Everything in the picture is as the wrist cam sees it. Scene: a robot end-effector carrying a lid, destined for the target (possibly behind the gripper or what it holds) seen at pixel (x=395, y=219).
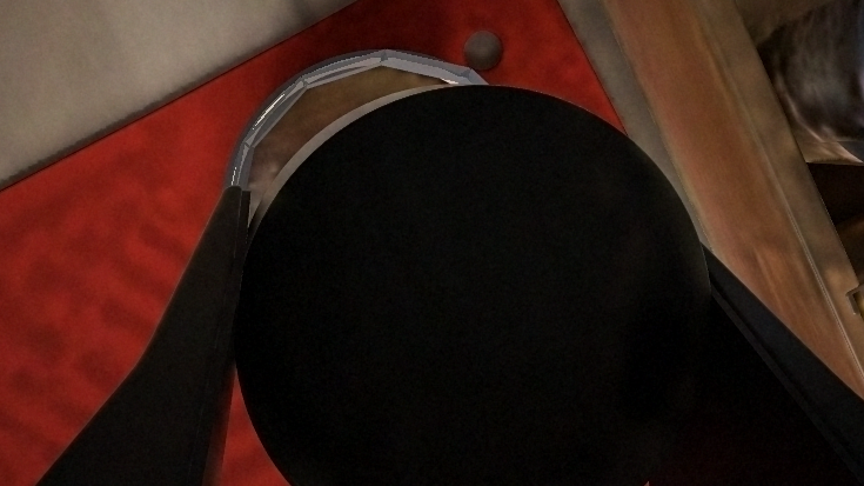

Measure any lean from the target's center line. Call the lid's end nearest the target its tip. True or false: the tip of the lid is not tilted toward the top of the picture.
False
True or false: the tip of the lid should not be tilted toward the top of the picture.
True
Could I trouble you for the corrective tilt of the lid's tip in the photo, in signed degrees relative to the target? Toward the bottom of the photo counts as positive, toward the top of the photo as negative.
+3°
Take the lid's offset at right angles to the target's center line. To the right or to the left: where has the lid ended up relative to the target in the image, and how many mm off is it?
To the right, 5.5 mm
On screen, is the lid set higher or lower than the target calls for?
lower
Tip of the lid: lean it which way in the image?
Right
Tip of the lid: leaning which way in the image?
Left
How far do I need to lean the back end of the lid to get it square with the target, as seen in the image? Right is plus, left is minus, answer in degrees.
-4°
